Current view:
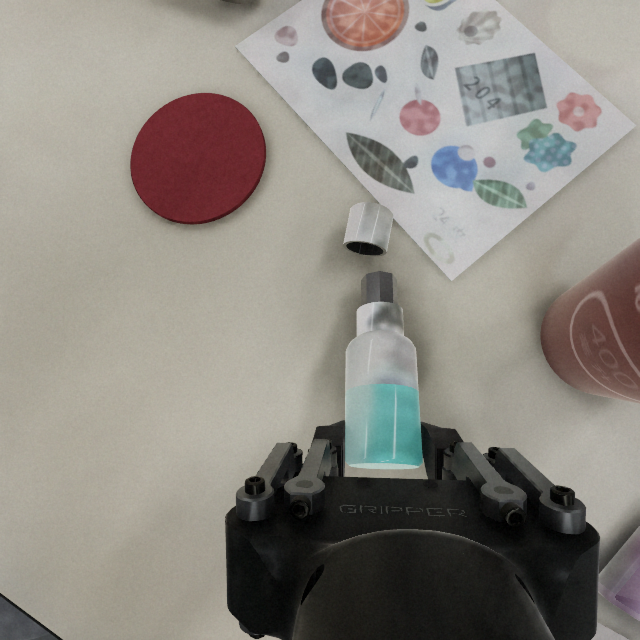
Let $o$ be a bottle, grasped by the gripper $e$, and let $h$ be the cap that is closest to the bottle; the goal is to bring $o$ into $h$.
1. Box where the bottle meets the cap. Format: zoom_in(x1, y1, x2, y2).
zoom_in(280, 230, 480, 430)
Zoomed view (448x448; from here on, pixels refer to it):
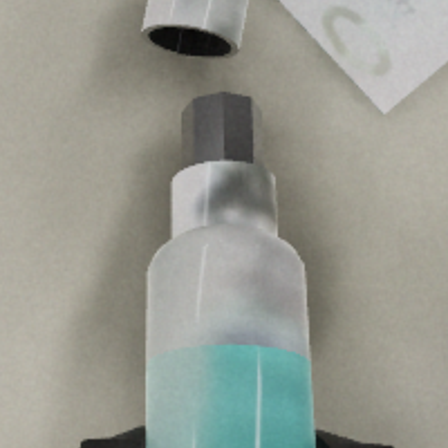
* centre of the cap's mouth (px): [189, 42]
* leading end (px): [221, 111]
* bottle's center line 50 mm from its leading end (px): [226, 302]
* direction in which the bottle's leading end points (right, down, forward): [0.03, -0.92, 0.40]

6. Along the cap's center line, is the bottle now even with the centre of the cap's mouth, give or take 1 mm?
no
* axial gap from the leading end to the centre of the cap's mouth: 15.5 mm
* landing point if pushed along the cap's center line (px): [232, 53]
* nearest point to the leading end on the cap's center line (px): [178, 101]

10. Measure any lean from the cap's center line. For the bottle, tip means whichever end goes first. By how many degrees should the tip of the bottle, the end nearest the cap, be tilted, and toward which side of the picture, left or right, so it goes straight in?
10.1° to the right

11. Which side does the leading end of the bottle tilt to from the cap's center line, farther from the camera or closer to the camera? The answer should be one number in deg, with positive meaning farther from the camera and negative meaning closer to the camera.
15.1

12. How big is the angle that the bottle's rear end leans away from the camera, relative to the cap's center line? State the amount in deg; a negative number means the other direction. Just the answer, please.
-15.1

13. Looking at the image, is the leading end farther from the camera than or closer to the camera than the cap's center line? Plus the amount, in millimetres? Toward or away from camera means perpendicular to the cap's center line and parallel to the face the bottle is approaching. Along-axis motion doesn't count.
farther, 2.6 mm
